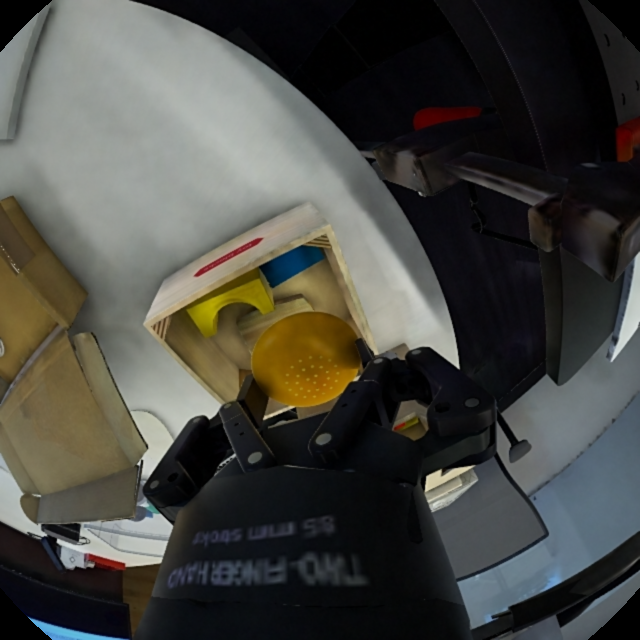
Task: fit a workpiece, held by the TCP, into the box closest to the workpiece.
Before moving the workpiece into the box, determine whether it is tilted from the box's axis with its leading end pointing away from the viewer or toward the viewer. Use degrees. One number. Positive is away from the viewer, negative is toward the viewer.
+7
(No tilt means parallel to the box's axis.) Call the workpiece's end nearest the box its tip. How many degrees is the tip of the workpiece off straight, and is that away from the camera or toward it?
7°, away from the camera
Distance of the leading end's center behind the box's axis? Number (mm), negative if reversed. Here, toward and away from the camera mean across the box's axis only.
-1.3
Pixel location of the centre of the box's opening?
[276, 350]
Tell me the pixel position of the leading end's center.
[306, 358]
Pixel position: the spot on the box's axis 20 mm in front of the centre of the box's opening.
[279, 371]
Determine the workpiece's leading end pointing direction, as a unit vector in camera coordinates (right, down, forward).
[-0.22, -0.47, 0.85]
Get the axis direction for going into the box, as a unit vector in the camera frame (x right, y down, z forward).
[-0.22, -0.57, 0.79]
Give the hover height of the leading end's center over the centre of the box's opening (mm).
15.0 mm
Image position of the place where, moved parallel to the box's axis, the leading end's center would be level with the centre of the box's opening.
[302, 343]
